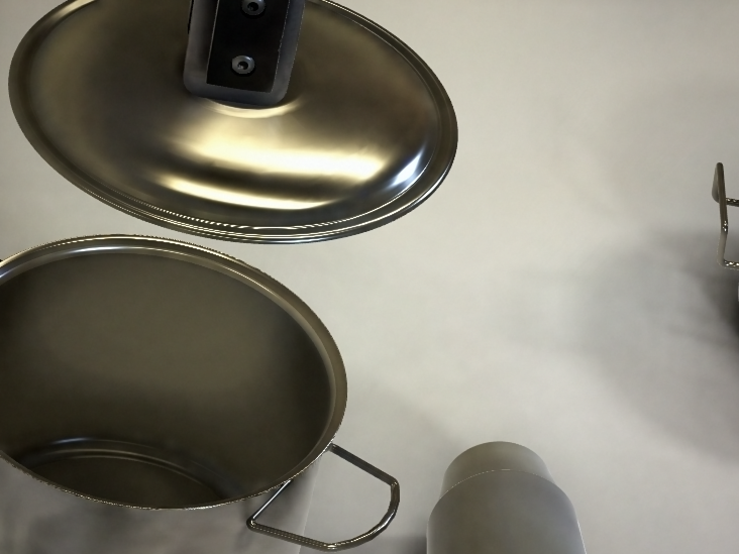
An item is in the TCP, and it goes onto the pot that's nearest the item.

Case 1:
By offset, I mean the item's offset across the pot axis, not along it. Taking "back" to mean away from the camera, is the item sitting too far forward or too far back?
too far back
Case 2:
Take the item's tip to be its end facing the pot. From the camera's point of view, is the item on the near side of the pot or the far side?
The far side.
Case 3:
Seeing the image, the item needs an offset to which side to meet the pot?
The left
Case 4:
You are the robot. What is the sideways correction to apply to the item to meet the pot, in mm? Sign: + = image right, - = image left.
-10 mm
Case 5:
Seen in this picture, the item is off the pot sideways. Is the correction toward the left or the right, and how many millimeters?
Toward the left, 10 mm
